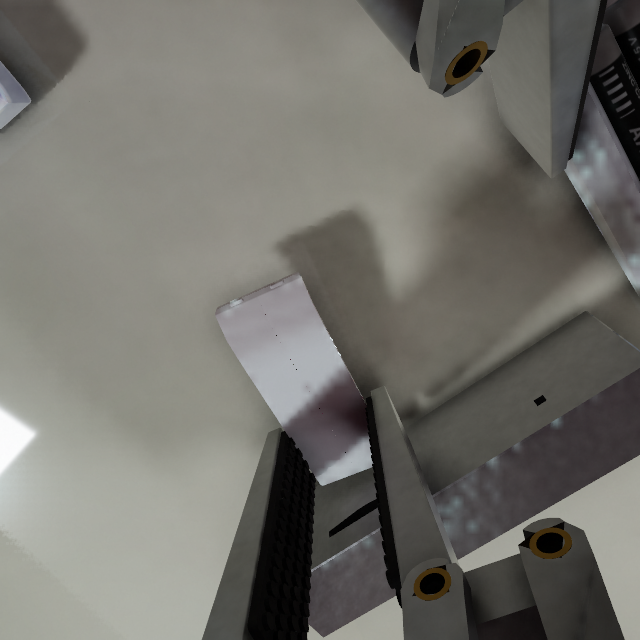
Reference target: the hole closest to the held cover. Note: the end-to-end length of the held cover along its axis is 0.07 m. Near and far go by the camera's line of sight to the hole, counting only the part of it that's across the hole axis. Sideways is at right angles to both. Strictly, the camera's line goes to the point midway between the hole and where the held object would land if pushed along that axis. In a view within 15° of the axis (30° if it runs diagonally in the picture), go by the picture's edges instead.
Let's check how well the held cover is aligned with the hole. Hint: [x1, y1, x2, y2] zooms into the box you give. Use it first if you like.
[110, 260, 460, 610]
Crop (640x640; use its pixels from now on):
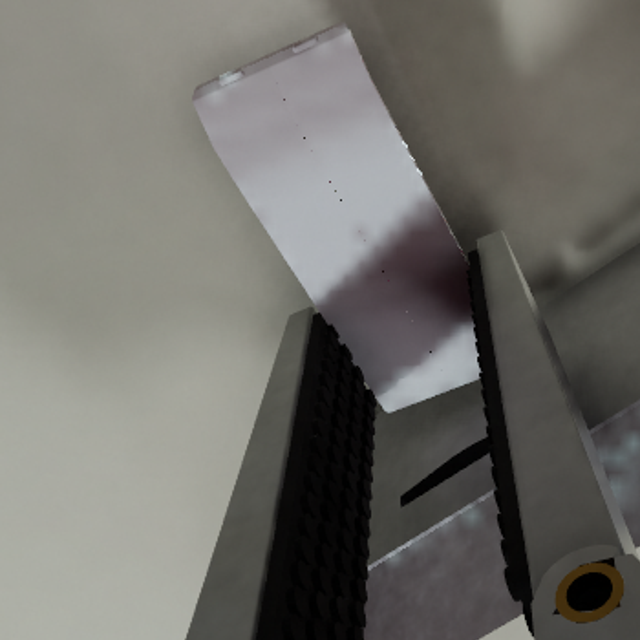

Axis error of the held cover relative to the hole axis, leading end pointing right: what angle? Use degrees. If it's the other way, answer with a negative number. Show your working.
Leading end at [452, 384]
50 mm back along its center line: [327, 167]
If it were straight, that would be at [267, 182]
The difference has a component of 51.8 px right
At about 6.43 px/mm, that's 51.8 / 6.43 = 8.1 mm
Its rear end leans asin(8.1 / 50) = 9° that way, so its leading end points left
=> -9

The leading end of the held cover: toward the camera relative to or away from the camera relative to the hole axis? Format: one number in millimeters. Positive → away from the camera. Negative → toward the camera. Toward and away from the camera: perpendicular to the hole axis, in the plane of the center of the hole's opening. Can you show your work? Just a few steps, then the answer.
Leading end at [452, 384], hole at [463, 459]
Gap along the axis ≈ 4.1 mm
Pushed straight in, it lands at [466, 399]
Its miss has a component of 39.7 px away from the camera
Scale that way ≈ 3.38 px/mm
Offset = 39.7 / 3.38 = 11.7 mm
=> 11.7

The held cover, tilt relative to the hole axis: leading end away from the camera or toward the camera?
away

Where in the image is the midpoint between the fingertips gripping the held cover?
[419, 333]

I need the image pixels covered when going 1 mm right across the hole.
6.2

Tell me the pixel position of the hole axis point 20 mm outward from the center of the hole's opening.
[388, 380]

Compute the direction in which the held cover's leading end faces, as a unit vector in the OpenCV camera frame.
[0.41, 0.79, 0.46]

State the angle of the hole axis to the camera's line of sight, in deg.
55
